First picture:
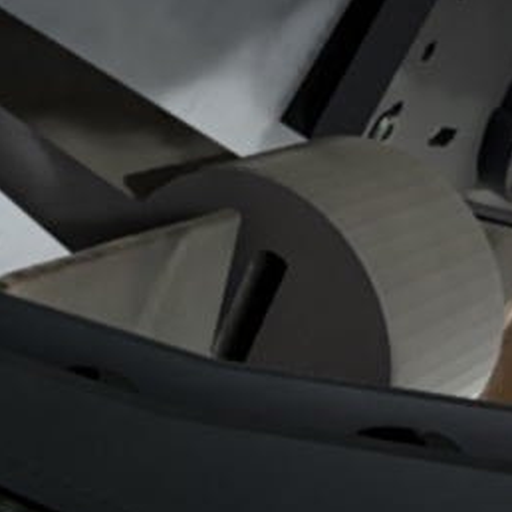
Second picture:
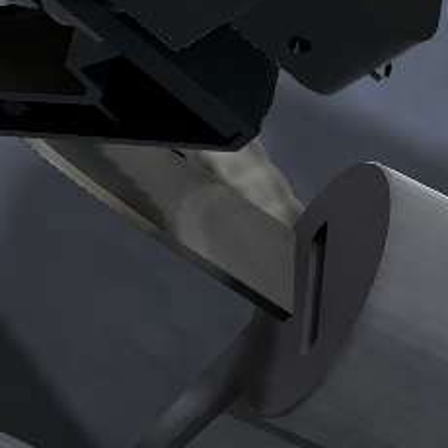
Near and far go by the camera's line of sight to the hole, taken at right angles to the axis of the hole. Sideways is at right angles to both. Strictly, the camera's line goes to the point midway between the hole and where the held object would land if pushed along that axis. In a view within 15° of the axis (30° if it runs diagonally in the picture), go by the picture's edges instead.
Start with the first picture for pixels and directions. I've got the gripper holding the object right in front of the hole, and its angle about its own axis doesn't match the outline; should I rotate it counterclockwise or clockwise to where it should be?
Rotate it 13° clockwise.
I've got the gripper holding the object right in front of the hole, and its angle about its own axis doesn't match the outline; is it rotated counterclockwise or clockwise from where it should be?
It's rotated 13° counterclockwise from where it should be.
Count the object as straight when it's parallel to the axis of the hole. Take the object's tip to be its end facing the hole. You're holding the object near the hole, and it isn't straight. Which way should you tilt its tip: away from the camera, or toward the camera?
toward
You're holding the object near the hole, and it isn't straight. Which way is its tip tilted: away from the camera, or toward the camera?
away
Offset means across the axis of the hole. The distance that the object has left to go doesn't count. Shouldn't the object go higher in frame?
No
